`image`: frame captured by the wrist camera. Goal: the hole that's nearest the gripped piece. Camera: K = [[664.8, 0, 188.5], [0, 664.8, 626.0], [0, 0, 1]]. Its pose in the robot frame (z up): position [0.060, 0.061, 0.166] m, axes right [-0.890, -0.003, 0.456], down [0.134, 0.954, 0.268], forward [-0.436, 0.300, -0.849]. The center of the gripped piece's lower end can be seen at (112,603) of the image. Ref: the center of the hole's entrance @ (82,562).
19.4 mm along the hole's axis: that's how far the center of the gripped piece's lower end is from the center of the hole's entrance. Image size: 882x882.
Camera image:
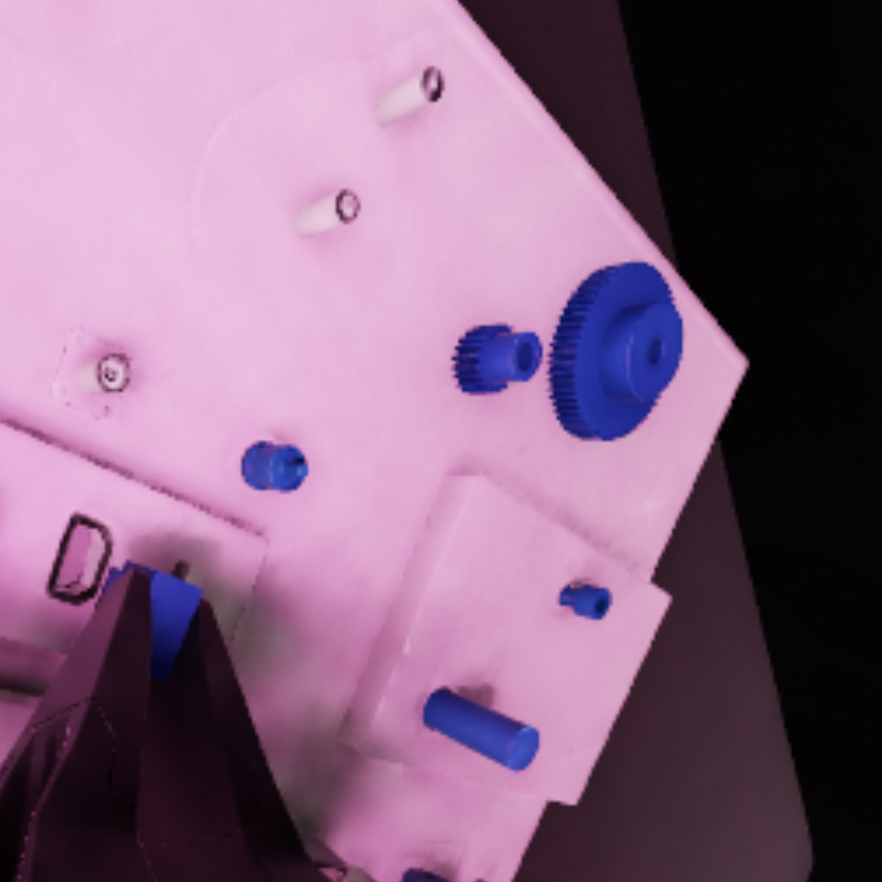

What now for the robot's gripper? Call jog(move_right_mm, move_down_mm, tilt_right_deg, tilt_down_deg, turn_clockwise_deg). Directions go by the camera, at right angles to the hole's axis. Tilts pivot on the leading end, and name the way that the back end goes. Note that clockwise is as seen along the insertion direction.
jog(-0.8, -6.5, -2, 3, -3)
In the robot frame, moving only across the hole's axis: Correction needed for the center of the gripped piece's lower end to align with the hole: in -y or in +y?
-y
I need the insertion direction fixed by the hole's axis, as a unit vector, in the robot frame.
[0.00, 0.00, -1.00]
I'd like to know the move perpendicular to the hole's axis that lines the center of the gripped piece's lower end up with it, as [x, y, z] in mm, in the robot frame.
[0.8, -6.5, 0.0]
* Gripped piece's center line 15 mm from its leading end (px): (138,616)
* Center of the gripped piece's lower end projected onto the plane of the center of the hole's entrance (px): (86,585)
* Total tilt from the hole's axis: 3°
